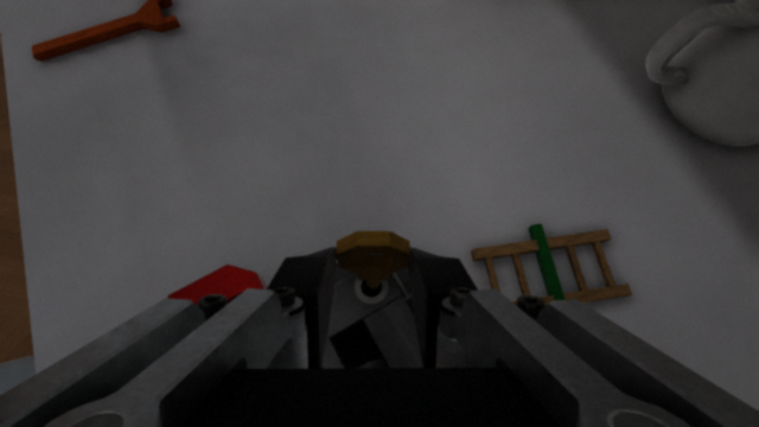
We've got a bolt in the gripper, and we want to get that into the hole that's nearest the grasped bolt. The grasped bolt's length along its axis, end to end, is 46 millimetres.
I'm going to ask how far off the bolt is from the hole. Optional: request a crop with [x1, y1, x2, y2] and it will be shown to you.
[330, 220, 450, 340]
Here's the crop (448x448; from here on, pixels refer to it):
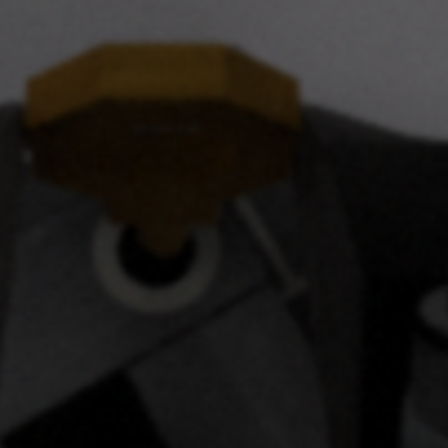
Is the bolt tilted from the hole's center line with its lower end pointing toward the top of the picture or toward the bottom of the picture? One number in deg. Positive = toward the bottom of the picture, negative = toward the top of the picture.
10
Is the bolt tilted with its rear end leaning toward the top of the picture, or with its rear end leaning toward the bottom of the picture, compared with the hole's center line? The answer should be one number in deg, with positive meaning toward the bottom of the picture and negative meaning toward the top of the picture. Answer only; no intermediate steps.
-10
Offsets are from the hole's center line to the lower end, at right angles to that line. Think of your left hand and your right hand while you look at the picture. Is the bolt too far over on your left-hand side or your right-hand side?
It's too far over on the right-hand side.
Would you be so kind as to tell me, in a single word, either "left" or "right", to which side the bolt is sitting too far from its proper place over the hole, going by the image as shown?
right
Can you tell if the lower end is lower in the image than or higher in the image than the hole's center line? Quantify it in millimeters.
higher, 0.4 mm
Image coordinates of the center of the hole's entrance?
(156,248)
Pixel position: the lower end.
(163,242)
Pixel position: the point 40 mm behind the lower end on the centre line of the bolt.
(162,96)
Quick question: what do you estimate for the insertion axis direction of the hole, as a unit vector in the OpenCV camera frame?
[0.00, 0.35, 0.94]
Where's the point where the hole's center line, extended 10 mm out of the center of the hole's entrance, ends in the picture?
(154,233)
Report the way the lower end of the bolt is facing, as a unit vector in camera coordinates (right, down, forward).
[-0.01, 0.50, 0.86]
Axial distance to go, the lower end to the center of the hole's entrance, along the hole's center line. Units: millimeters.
Unclear from nearly end-on: roughly 0 to 9 mm. A side view would help.
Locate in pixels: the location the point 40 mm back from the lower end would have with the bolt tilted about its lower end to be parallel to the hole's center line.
(154,164)
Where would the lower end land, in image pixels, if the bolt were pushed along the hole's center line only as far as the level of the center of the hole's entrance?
(163,245)
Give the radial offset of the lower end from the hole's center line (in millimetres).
0.9 mm
